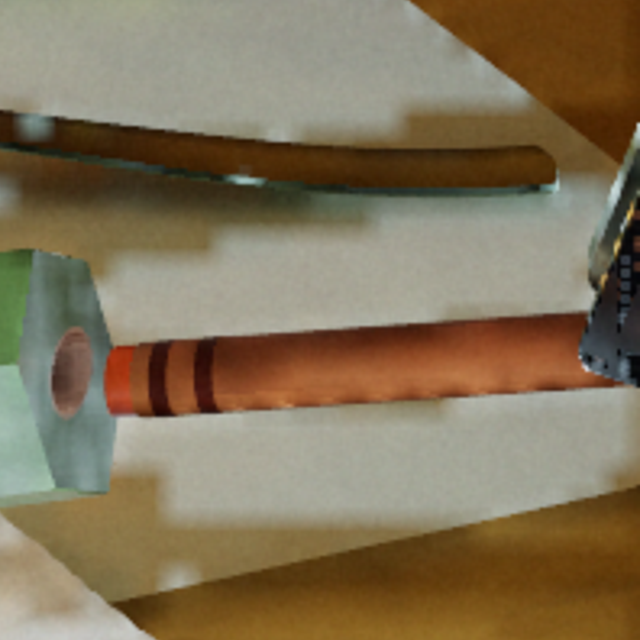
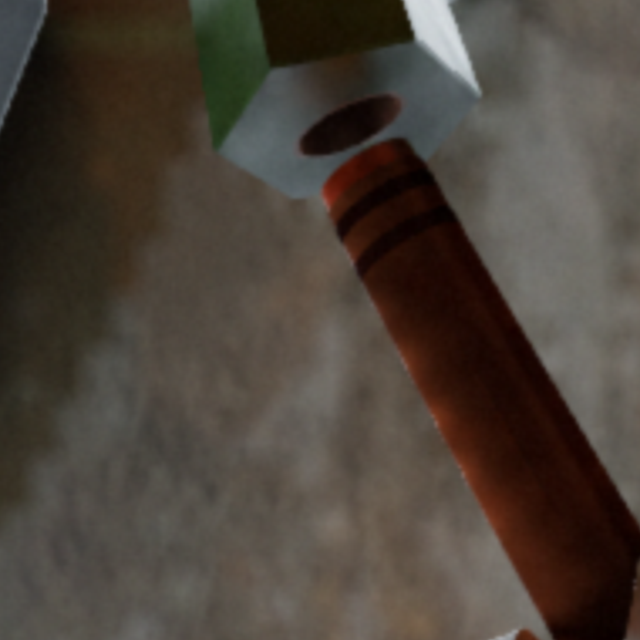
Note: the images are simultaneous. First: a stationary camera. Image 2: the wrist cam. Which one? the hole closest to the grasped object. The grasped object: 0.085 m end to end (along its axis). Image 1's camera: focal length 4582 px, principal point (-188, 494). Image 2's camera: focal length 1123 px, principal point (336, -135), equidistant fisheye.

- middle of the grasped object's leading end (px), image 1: (111, 382)
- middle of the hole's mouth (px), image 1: (71, 372)
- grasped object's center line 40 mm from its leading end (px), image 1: (480, 356)
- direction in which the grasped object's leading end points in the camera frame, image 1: [-0.97, 0.06, 0.24]
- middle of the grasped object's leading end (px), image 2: (362, 165)
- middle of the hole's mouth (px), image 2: (349, 126)
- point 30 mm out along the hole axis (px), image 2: (415, 372)
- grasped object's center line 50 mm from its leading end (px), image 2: (589, 573)
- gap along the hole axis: 4.3 mm
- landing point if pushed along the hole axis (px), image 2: (354, 134)
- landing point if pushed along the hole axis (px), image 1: (74, 387)

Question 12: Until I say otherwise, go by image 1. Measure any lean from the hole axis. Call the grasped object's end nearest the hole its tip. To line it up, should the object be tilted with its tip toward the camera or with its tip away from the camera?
Tilt it 12° with its tip away from the camera.

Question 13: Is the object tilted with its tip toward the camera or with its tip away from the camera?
It's tilted 12° with its tip toward the camera.
